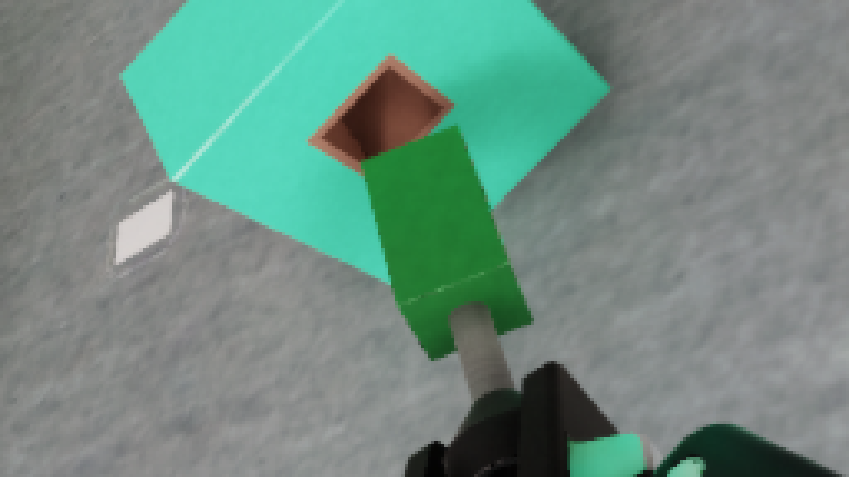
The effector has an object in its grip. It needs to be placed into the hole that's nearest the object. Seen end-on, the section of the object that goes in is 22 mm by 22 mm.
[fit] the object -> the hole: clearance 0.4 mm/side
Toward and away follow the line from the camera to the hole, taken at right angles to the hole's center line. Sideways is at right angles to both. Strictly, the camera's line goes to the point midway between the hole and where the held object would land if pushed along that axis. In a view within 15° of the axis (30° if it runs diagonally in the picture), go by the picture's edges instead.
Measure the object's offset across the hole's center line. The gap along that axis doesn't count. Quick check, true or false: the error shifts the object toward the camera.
True
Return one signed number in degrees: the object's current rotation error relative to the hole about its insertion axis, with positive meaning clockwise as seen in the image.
20
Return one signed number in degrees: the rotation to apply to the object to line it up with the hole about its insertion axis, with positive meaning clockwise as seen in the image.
-20
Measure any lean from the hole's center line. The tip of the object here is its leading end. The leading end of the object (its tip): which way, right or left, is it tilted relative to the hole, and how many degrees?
Right, 15°
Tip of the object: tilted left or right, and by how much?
Right by 15°
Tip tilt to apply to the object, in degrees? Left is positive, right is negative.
+15°
